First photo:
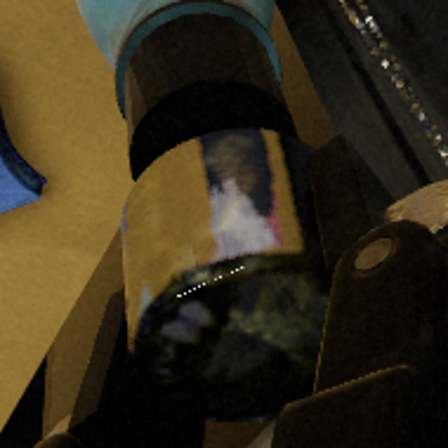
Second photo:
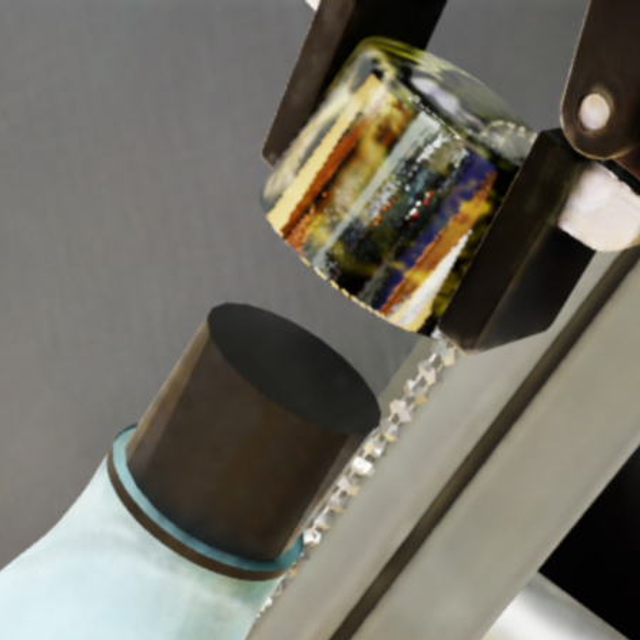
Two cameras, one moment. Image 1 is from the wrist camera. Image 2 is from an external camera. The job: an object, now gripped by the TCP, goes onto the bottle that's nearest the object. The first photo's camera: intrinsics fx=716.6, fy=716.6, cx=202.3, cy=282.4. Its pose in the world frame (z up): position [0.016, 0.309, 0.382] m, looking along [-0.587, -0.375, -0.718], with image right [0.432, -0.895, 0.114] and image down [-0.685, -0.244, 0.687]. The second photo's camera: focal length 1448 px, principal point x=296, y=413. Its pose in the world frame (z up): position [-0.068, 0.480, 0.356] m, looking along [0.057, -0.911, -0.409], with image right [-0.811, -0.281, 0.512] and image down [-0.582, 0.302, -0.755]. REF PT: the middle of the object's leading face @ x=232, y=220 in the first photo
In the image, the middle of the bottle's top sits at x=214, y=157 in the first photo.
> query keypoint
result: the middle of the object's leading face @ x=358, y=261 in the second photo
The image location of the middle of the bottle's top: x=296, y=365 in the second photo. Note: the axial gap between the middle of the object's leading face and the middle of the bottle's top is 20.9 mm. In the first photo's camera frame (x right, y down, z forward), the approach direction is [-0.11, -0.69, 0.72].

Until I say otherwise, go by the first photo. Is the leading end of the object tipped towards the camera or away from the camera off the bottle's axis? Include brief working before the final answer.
Leading end at x=232, y=220
30 mm back along its center line: x=262, y=357
If it were straight, that would be at x=262, y=349
The difference has a component of 8.0 px away from the camera
At about 4.38 px/mm, that's 8.0 / 4.38 = 1.8 mm
Its rear end leans asin(1.8 / 30) = 3° that way, so its leading end points towards the camera
=> Towards
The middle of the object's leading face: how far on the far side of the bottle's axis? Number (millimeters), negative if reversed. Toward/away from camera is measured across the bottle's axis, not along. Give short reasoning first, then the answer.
The first photo: leading end at x=232, y=220, bottle at x=214, y=157
The second photo: leading end at x=358, y=261, bottle at x=296, y=365
Let g be the gap along the axis, d the offset away from the first photo's camera, and s the offset to the right in the first photo
s ≈ 0.7 mm
In the first photo it looks 11.3 mm out along the axis: 0.57 g + 0.82 d = 11.3
In the second photo it looks 19.3 mm out along the axis: 0.92 g + 0.21 d + 0.32 s = 19.3
Solving: g = 20.9 mm, d = -0.8 mm
=> -0.8
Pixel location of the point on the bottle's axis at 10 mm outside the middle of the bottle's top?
x=221, y=187
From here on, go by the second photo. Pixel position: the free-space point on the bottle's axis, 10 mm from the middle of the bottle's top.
x=327, y=318
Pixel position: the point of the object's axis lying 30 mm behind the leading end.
x=473, y=107
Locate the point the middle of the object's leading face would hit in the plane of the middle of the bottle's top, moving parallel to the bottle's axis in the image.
x=291, y=362
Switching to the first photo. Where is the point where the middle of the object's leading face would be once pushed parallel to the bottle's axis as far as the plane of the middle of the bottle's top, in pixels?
x=217, y=153
